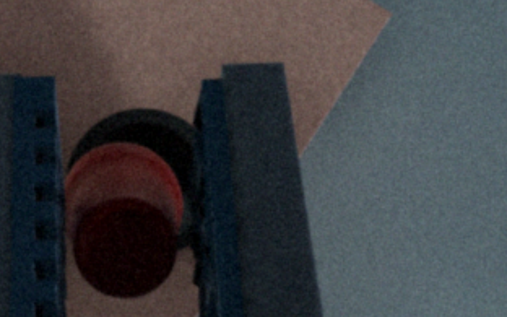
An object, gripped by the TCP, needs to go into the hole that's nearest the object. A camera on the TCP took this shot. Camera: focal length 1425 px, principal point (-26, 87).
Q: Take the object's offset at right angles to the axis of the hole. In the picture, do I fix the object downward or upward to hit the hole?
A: Fix it upward in the picture.
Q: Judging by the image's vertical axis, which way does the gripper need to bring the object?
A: Up
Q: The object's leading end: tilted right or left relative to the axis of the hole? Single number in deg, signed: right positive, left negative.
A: 1
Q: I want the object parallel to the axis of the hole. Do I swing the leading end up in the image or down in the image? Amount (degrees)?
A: 2 deg up
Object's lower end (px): (121, 200)
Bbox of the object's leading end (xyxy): [61, 141, 181, 259]
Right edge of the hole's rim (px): (205, 185)
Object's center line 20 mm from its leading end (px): (123, 228)
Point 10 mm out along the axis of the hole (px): (146, 199)
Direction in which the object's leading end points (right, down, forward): [0.09, -0.07, 0.99]
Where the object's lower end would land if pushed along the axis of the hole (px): (119, 189)
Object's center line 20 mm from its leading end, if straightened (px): (127, 236)
